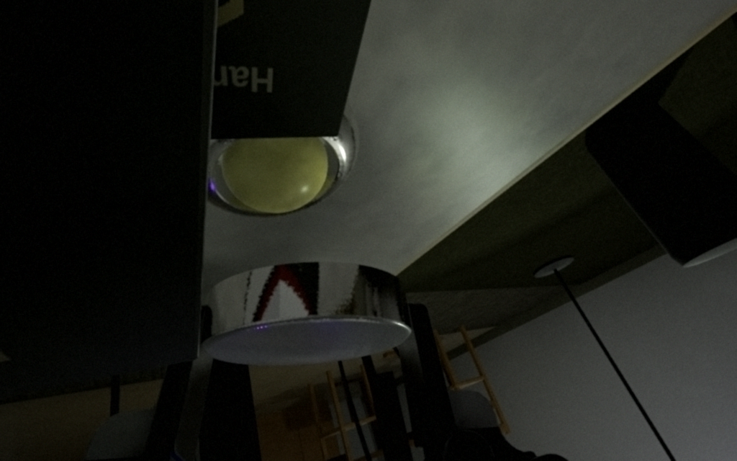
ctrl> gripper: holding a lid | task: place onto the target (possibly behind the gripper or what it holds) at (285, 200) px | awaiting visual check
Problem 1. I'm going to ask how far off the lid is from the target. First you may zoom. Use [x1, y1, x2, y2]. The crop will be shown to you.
[170, 120, 480, 430]
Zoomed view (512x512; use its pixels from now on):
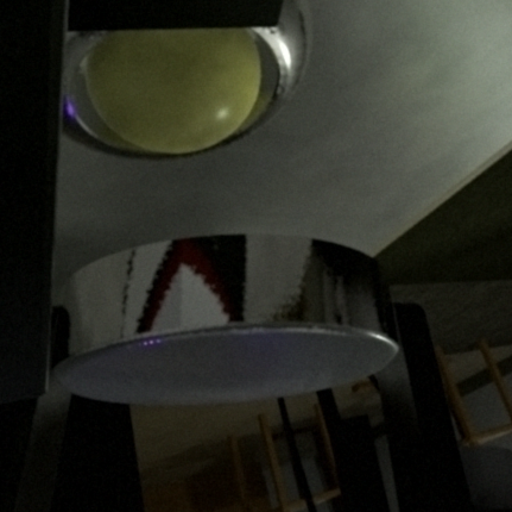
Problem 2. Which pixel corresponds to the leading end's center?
[231, 298]
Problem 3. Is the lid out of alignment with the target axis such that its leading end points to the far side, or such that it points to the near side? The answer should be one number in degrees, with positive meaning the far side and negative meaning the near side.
-2
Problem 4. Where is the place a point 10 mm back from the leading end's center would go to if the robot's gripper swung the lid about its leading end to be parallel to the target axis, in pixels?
[243, 346]
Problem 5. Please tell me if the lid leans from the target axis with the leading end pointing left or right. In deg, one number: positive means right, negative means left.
11
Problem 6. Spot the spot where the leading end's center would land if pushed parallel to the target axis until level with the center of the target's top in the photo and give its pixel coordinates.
[191, 131]
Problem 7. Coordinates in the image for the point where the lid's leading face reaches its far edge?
[242, 338]
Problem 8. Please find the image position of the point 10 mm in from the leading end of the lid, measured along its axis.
[232, 349]
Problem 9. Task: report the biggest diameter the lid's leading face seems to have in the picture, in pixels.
327 px
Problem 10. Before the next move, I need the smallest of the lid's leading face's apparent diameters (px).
105 px
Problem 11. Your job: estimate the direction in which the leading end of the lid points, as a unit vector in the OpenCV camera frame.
[-0.10, -0.87, 0.47]
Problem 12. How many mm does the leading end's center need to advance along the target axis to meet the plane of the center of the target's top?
43 mm
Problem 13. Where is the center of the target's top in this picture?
[190, 132]
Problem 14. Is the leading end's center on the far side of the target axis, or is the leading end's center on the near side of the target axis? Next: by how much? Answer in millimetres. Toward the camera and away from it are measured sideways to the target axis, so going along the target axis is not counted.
0 mm
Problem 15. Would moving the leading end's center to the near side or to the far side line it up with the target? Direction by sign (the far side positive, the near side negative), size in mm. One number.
0
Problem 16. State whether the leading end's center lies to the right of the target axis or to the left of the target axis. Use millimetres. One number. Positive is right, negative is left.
0
